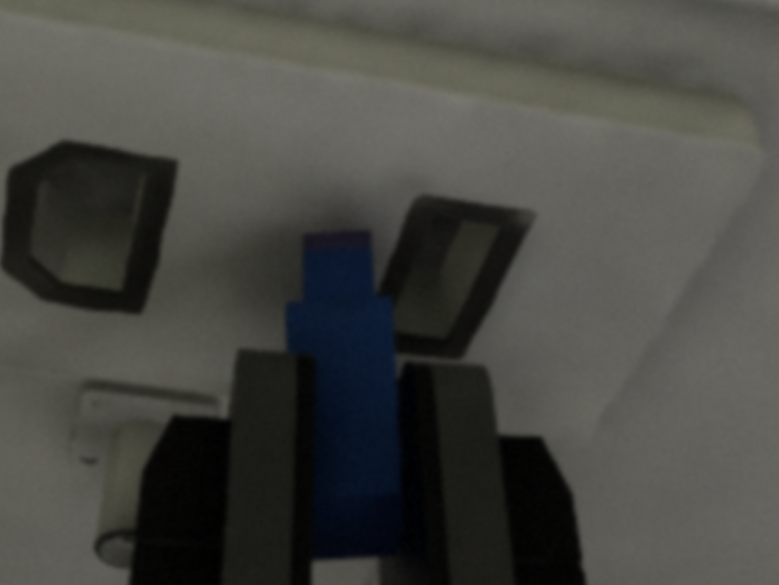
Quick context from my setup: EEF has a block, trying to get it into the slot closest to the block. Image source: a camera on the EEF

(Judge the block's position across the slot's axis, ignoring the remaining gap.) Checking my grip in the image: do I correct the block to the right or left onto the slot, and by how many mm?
Right, 10.1 mm
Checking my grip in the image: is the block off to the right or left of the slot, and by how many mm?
Left, 10.1 mm
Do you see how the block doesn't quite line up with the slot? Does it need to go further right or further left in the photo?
It needs to go further right.
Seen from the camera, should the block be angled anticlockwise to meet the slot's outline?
No
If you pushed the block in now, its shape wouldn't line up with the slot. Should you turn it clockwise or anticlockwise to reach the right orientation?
Turn it clockwise.
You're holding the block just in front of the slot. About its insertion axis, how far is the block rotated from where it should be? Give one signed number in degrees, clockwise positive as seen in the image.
-18°
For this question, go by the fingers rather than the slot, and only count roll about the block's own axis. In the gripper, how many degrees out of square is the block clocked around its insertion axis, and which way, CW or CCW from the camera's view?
11° CCW
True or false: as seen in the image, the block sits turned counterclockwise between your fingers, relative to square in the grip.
True
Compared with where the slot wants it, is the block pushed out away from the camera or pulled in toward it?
Pulled in
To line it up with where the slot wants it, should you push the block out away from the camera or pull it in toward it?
Push out
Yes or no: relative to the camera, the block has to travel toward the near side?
No
